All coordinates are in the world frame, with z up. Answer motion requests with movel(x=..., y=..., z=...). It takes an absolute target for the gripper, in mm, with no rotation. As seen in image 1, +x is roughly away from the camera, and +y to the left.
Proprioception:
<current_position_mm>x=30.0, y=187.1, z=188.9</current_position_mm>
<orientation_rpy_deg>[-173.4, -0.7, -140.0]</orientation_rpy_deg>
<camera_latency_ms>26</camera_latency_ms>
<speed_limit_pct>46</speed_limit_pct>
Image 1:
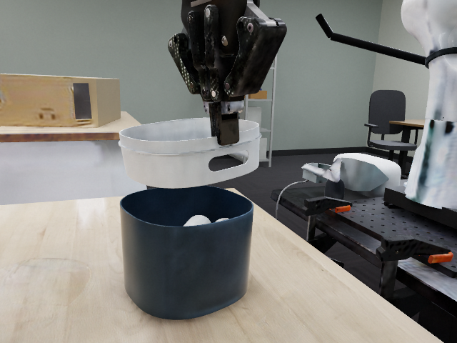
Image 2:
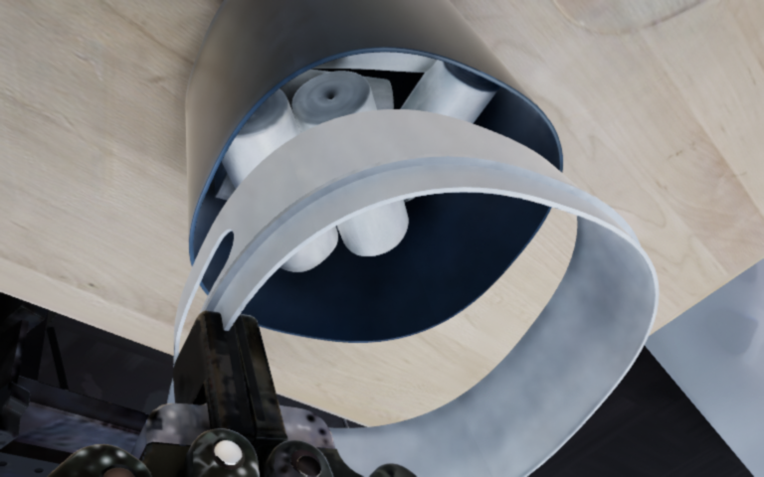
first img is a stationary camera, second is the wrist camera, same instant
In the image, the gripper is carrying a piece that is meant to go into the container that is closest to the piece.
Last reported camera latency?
26 ms

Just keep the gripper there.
movel(x=30.0, y=187.1, z=188.9)
